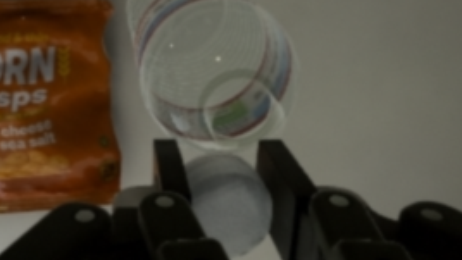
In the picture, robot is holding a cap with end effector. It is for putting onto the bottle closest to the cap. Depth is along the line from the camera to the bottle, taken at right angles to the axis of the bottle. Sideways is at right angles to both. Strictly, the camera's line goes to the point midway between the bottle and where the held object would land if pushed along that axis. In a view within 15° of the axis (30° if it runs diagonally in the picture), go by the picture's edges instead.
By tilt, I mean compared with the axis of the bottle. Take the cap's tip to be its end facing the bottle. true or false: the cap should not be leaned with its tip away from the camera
true
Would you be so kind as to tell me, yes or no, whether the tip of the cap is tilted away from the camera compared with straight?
Yes
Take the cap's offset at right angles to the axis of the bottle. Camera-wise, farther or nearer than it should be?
Farther
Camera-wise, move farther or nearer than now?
Nearer
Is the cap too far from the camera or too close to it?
Too far from the camera, by 5.6 mm.
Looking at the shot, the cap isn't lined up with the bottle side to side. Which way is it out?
Left
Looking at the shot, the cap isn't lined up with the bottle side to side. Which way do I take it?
Right
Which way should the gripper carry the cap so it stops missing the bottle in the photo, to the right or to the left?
It should carry it to the right.
